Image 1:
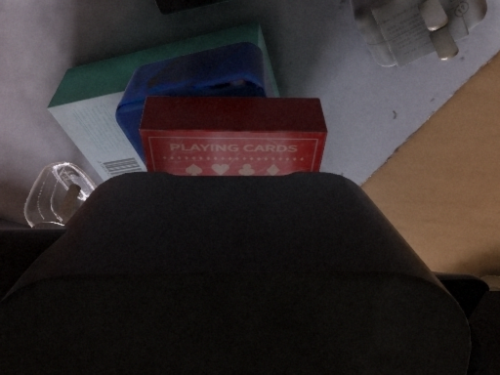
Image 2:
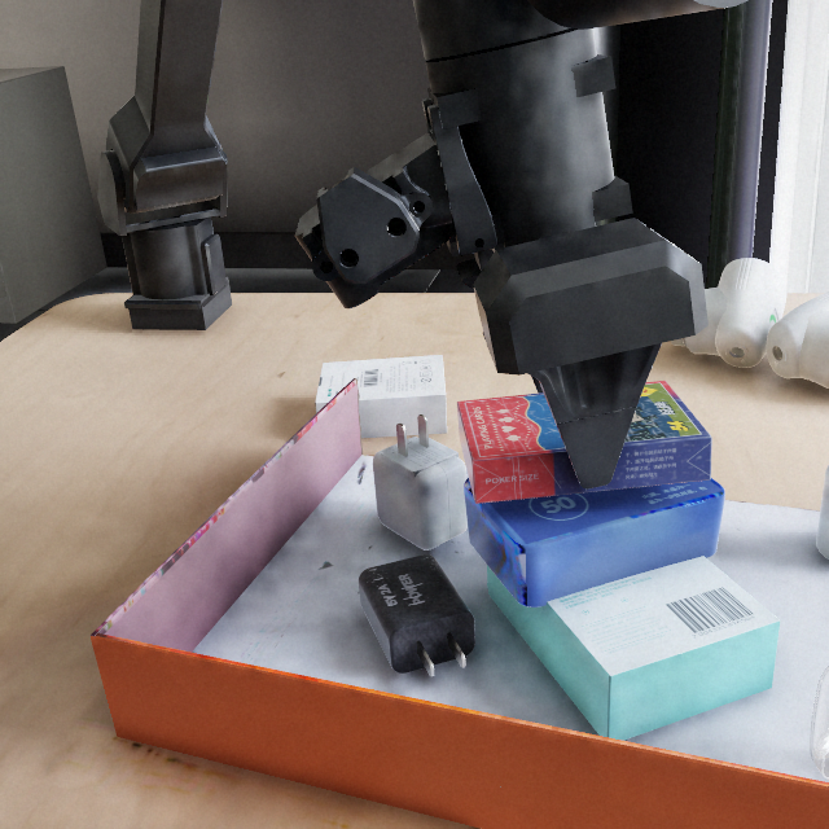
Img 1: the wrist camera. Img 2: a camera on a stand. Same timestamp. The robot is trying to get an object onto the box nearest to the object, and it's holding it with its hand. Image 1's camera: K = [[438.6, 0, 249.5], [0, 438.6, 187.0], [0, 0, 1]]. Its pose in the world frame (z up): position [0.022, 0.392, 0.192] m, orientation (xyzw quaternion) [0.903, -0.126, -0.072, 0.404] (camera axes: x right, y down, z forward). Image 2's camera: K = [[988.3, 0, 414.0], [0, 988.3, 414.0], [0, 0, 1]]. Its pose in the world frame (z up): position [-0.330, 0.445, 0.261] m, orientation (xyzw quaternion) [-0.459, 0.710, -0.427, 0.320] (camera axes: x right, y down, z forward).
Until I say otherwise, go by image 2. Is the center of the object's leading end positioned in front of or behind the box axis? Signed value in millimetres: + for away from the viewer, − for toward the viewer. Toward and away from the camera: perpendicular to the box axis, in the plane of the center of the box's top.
5.1
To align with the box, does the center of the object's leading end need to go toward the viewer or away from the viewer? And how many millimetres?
5.1 mm toward
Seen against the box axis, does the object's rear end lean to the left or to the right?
left
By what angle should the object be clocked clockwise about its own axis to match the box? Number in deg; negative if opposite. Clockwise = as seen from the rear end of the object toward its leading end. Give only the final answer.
-17
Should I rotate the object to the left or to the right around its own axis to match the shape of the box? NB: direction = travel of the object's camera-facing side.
right
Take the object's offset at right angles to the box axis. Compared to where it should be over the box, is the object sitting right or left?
left
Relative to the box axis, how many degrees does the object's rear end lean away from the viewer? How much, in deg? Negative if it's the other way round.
3
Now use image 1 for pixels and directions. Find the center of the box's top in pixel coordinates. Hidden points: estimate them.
[219, 177]
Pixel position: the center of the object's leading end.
[233, 184]
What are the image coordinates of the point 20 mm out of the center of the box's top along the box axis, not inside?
[216, 213]
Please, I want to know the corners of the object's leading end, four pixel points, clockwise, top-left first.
[145, 94], [320, 96], [292, 246], [171, 246]
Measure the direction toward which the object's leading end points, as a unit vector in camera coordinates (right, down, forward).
[-0.03, -0.74, 0.67]
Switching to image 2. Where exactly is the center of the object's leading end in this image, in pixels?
[577, 459]
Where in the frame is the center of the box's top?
[591, 483]
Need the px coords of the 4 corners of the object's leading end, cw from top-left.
[459, 440], [665, 420], [711, 480], [475, 504]
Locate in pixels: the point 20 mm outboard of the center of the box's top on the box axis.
[592, 439]
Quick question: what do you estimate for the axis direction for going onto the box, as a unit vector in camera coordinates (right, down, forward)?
[0.06, 0.90, 0.43]
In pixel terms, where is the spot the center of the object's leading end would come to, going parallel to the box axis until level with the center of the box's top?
[576, 477]
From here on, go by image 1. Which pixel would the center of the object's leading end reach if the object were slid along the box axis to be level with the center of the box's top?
[234, 170]
